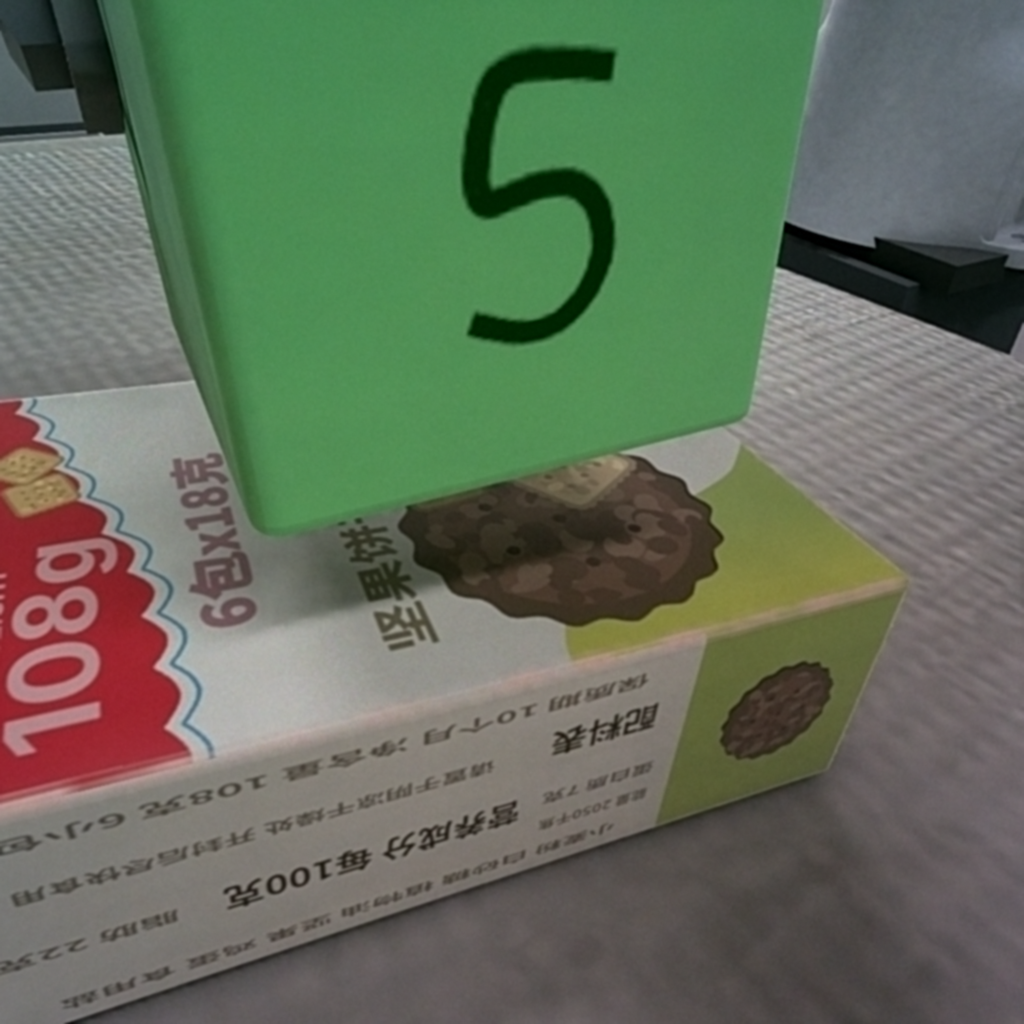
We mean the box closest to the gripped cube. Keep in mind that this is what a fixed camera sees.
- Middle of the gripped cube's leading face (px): (436, 372)
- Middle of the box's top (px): (391, 484)
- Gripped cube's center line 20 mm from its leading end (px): (429, 248)
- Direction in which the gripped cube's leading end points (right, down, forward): [0.00, 0.81, 0.59]
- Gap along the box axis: 23.6 mm
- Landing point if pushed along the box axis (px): (433, 495)
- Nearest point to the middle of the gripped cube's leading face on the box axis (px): (391, 362)

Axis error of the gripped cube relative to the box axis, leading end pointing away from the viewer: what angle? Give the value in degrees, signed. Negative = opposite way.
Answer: 1

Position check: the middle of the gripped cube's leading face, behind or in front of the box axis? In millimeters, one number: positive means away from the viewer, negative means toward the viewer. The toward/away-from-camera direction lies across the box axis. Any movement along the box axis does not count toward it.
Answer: -3.1

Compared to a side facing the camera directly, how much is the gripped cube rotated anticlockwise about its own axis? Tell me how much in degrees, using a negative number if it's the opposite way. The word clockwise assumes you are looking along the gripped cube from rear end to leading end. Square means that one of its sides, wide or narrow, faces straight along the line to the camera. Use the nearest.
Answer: 18

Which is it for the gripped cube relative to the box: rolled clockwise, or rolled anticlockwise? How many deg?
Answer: Anticlockwise, 2°

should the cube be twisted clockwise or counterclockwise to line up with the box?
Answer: clockwise

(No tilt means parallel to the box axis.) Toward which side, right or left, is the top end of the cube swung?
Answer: left

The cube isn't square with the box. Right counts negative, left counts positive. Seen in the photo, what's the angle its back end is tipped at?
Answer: 5°
